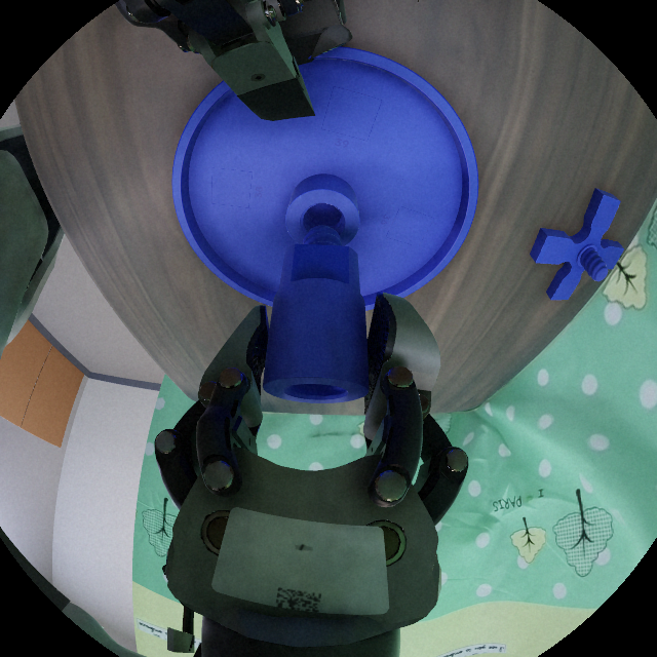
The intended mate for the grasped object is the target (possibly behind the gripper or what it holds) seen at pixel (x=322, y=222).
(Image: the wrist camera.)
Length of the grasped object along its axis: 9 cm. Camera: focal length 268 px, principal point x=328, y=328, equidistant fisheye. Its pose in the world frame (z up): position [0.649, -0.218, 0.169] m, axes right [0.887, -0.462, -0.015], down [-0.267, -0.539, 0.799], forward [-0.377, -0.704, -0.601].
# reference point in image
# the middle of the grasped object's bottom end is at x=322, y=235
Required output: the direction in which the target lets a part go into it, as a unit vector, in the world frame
[0.00, 0.00, -1.00]
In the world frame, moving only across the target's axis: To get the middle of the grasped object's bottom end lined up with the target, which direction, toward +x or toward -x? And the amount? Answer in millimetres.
3 mm +x
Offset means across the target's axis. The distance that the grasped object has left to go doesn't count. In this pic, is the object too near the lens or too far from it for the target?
Too far
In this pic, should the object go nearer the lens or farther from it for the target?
Nearer
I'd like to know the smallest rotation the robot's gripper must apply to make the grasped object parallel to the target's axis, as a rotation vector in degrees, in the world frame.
[-8, 4, 0]
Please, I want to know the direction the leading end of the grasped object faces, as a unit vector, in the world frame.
[0.08, 0.14, -0.99]
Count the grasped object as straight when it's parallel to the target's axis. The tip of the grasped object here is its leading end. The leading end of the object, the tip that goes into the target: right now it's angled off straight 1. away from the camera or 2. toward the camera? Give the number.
2
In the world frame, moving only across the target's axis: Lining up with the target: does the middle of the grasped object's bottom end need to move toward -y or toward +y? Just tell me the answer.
+y
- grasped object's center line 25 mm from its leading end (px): x=320, y=267
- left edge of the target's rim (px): x=300, y=221
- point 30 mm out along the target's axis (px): x=320, y=252
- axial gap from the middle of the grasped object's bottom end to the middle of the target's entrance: 5 mm
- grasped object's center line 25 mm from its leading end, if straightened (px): x=320, y=262
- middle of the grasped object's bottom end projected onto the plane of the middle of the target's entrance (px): x=322, y=230
